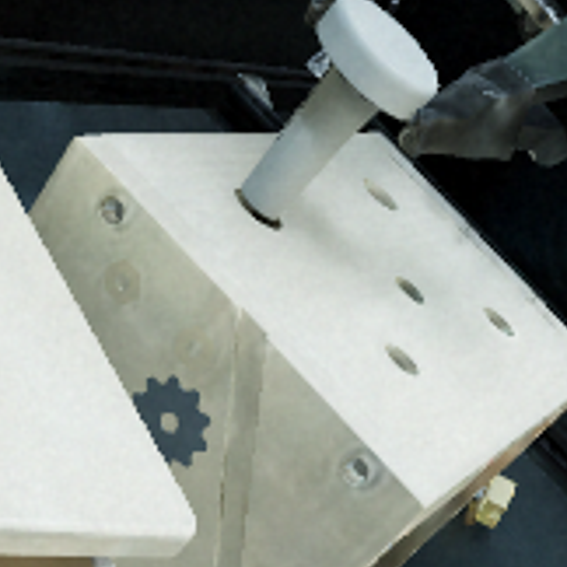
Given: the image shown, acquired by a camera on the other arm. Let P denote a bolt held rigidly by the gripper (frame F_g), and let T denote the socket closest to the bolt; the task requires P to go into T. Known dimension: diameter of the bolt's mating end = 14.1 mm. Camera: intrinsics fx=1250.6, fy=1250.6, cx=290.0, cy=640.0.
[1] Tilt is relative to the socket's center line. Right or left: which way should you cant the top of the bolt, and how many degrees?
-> Left, 2 degrees
